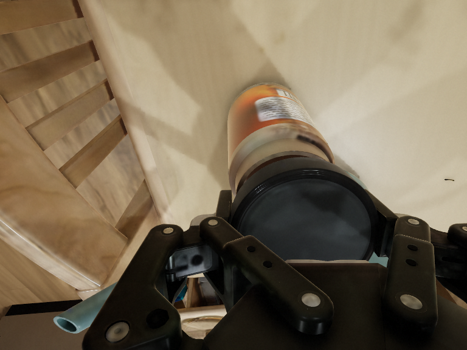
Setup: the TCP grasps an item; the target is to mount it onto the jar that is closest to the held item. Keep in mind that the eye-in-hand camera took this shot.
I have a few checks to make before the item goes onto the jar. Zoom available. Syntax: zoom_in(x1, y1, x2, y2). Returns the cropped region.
zoom_in(200, 60, 460, 320)
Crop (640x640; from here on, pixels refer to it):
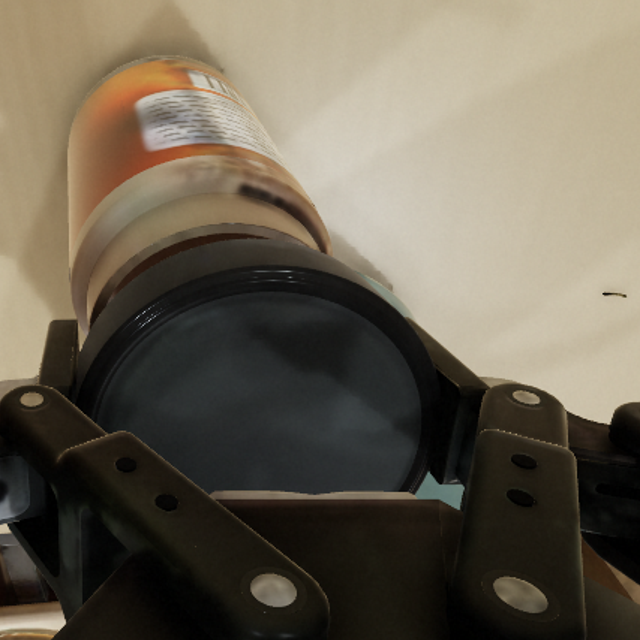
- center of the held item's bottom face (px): (238, 396)
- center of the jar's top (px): (214, 332)
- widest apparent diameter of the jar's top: 259 px
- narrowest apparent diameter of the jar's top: 193 px
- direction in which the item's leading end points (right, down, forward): [0.01, -0.35, 0.94]
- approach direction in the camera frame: [-0.02, -0.57, 0.82]
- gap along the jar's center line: 28.0 mm
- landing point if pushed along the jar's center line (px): (214, 319)
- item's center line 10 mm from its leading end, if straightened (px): (248, 430)
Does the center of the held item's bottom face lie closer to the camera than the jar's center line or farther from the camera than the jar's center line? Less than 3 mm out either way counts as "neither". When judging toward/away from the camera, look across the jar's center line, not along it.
closer
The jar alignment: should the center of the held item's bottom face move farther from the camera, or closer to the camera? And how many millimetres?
4.3 mm farther
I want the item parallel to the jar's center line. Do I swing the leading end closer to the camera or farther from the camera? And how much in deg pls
15° closer
